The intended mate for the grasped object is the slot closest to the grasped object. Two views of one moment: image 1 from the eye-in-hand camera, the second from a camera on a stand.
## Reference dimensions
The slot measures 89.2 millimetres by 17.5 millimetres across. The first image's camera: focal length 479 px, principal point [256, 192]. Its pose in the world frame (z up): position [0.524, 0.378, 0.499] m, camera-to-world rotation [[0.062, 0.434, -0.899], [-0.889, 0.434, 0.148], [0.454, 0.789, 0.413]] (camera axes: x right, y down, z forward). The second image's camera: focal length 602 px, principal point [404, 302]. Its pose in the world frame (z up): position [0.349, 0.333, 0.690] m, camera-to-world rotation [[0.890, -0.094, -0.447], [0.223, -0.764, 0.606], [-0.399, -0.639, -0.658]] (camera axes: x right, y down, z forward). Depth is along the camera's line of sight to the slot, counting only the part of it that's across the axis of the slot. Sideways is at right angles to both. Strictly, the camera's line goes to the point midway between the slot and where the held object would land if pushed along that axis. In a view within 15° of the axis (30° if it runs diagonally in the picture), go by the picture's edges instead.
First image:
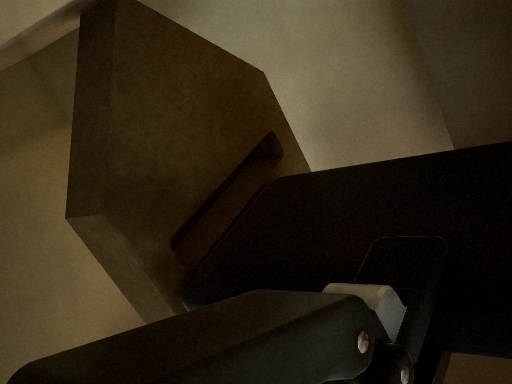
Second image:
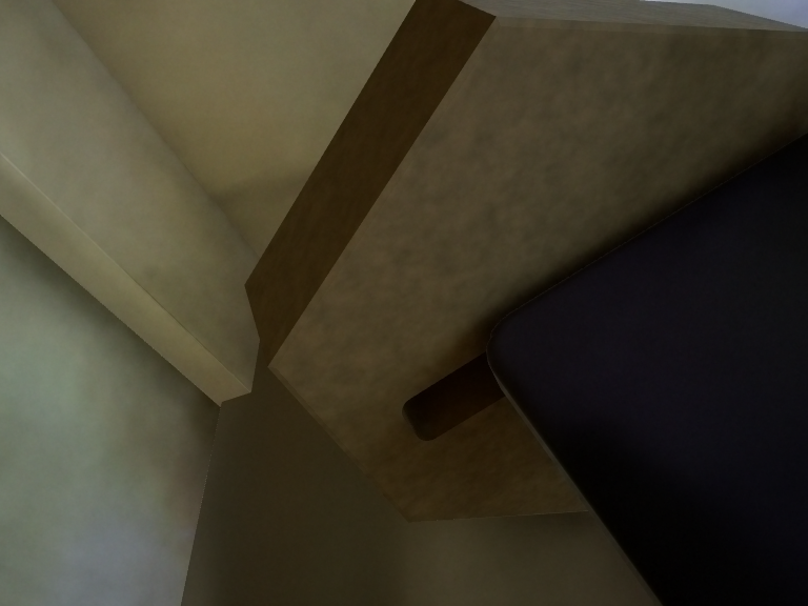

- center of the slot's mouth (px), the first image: [235, 193]
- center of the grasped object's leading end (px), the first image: [234, 240]
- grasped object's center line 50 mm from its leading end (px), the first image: [328, 235]
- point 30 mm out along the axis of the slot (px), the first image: [286, 186]
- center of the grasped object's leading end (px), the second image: [654, 240]
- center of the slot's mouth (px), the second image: [584, 319]
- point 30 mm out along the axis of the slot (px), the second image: [680, 415]
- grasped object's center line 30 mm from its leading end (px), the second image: [777, 330]
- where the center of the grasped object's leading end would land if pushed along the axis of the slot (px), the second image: [644, 233]
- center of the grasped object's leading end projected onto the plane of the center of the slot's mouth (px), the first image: [229, 240]
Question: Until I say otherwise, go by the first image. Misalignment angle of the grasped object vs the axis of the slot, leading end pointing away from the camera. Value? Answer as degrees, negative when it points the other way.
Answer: 1
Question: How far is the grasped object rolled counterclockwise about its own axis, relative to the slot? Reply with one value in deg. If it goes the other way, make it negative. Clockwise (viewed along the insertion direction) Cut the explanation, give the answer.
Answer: 0
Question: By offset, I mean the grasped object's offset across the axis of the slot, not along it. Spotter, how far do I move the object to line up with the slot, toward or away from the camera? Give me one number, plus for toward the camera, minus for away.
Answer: -6.3 mm
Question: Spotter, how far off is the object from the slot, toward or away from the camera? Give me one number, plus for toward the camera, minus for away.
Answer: +6.3 mm
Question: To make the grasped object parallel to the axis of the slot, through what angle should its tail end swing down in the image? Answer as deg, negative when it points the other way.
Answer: 1
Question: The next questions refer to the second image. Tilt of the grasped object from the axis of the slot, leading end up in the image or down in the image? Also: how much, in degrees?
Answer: 0°
